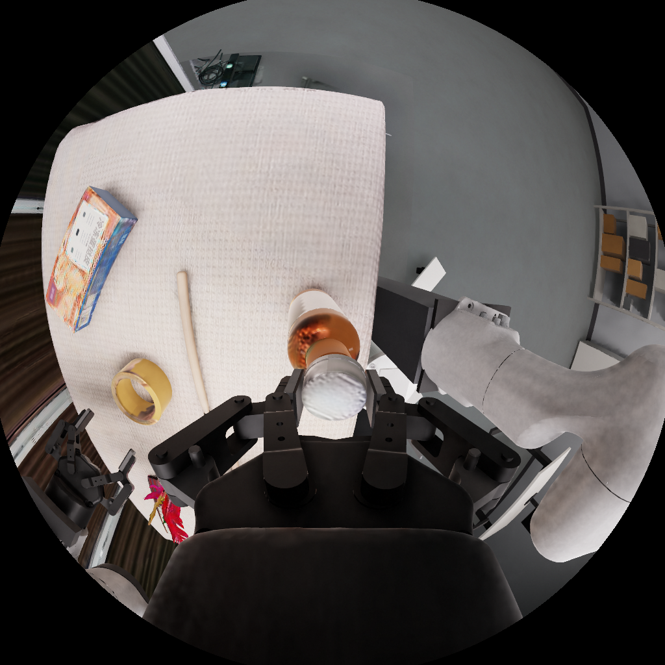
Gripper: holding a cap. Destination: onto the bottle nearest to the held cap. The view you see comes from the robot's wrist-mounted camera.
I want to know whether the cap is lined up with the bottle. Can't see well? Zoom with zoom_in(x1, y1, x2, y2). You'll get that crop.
zoom_in(300, 320, 400, 420)
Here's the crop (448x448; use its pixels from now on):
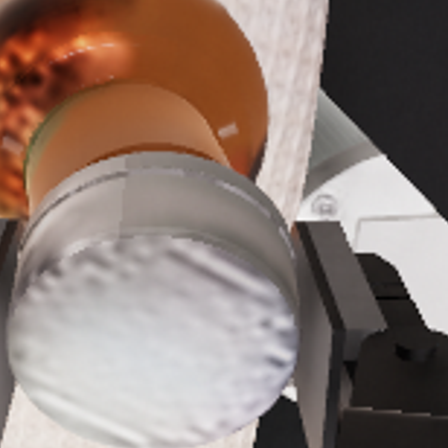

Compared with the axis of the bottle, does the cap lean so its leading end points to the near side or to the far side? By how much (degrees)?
1.9° to the near side

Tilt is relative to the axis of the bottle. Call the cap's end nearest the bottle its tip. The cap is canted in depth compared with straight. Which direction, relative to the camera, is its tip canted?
Toward the camera

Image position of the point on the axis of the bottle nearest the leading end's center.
[156, 269]

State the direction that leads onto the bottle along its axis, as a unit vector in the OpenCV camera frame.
[-0.19, -0.33, 0.93]

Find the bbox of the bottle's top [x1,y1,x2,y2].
[35, 142, 253, 335]

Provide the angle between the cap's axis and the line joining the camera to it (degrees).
36.8

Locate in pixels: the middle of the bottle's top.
[146, 244]

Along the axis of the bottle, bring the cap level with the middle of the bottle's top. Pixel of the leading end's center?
[146, 244]

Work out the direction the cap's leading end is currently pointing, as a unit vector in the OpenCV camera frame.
[0.01, -0.43, 0.90]

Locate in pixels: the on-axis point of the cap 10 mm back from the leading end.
[156, 312]

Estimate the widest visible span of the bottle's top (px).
221

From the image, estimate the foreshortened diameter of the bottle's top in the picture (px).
187

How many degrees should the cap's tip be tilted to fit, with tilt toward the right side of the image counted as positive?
-12.9°

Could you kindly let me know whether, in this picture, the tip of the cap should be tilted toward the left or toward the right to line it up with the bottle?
The tip should be tilted toward the left.

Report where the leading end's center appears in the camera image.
[156, 269]

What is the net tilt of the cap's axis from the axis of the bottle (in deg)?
13.0
